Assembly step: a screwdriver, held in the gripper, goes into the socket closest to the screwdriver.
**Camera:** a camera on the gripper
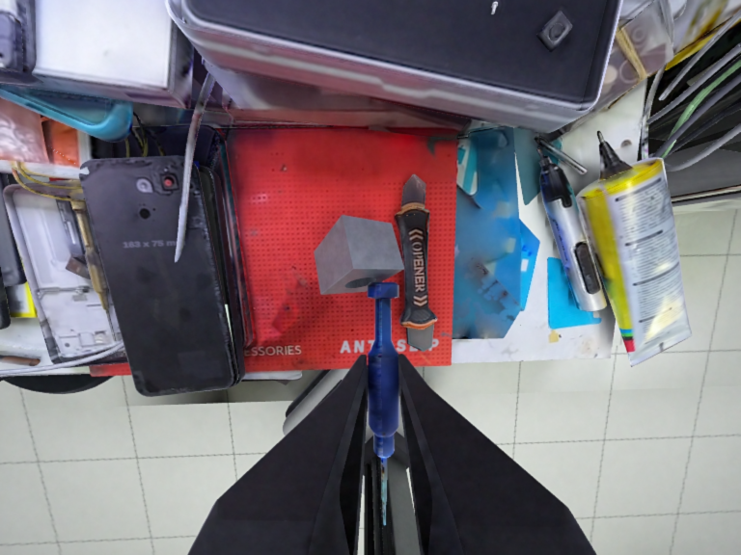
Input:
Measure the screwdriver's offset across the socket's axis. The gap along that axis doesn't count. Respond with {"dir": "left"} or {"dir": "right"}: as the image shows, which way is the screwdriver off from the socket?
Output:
{"dir": "right"}

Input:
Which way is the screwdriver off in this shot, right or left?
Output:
It's off to the right.

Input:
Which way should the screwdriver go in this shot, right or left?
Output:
It should go left.

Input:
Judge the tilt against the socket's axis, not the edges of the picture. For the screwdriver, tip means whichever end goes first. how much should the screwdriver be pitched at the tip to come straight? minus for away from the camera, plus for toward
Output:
-10.8°

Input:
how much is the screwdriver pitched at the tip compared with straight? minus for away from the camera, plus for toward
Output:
+10.8°

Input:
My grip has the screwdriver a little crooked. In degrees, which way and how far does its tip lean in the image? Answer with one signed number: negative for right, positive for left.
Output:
-13.1°
